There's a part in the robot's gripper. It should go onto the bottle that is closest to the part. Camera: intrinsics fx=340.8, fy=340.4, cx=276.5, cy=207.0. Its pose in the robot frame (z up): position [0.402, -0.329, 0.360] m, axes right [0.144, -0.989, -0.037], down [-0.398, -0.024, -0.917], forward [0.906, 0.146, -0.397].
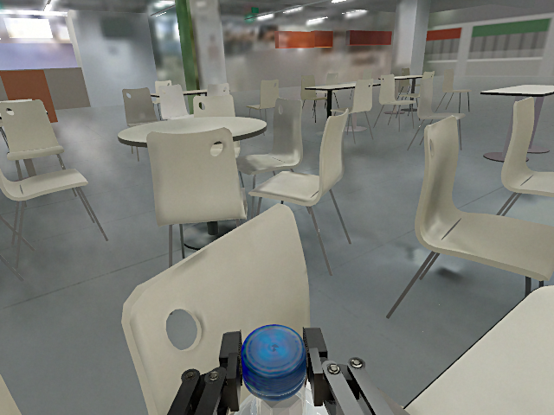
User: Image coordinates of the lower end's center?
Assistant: (274, 371)

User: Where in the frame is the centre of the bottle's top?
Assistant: (280, 387)

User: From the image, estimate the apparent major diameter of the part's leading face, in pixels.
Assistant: 64 px

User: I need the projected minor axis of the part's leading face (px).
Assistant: 56 px

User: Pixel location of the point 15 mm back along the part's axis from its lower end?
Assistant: (273, 350)

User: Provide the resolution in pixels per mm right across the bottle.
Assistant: 2.0

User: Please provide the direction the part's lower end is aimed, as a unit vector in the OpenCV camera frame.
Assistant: [0.02, 0.89, 0.45]

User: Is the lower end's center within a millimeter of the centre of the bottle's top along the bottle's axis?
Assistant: No

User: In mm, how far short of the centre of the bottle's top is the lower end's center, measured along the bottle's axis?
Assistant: 11.0 mm

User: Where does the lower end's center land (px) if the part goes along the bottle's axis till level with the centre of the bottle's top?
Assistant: (275, 387)

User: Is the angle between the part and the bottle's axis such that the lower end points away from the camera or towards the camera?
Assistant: Away

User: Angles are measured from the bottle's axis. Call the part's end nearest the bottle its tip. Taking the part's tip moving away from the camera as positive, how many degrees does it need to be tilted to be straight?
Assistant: -3°

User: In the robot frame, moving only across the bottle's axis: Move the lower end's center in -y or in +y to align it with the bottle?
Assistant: -y

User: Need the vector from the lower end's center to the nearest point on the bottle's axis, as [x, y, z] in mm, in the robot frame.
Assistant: [0.2, -2.8, 0.0]

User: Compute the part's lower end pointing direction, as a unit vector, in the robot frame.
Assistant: [0.05, 0.03, -1.00]
